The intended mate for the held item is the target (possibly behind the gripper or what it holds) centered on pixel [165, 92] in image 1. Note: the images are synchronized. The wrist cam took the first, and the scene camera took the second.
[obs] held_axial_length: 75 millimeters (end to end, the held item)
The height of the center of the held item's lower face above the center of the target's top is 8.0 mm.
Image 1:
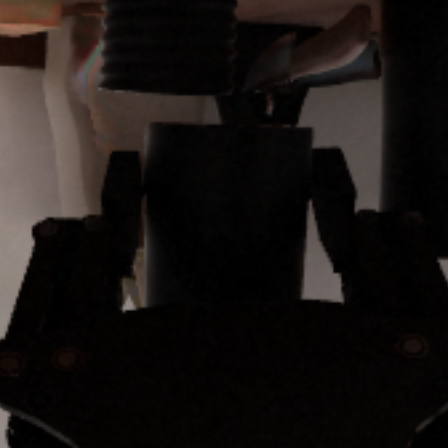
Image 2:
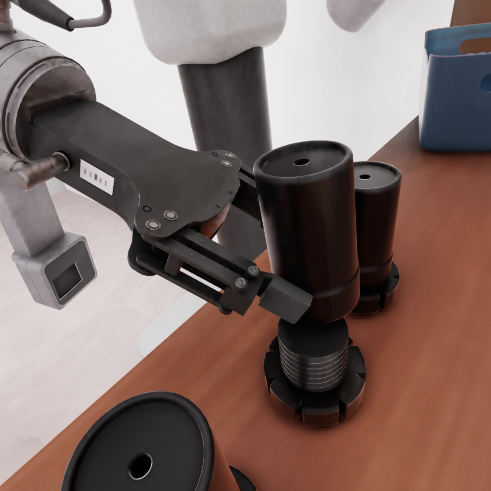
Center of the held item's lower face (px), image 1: (229, 125)
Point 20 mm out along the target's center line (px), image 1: (161, 167)
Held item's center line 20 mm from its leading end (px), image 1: (227, 200)
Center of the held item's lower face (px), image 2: (316, 292)
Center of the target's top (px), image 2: (311, 327)
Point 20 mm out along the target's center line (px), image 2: (311, 299)
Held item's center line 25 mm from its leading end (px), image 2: (312, 255)
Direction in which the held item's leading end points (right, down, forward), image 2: [0.20, 0.80, 0.56]
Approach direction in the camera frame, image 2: [0.14, 0.80, 0.59]
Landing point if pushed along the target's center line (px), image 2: (316, 302)
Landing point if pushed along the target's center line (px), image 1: (231, 94)
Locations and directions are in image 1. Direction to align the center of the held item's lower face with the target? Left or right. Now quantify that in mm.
Left, 17 mm
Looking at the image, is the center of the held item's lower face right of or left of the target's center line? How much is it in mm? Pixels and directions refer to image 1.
Right, 17 mm
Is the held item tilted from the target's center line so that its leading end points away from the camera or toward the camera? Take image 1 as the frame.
Away
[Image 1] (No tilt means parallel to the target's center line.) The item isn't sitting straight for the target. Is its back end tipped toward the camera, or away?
Toward
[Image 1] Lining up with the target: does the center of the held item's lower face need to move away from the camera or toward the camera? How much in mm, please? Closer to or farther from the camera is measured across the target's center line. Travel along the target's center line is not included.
Away, 1 mm
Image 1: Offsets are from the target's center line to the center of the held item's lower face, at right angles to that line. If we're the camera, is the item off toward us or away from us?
toward us
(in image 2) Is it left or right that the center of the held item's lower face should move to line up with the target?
Left
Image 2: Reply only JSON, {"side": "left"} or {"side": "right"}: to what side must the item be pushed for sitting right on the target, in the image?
{"side": "left"}
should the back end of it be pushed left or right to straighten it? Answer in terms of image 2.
right
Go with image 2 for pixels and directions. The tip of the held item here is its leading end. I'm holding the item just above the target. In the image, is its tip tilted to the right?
Yes
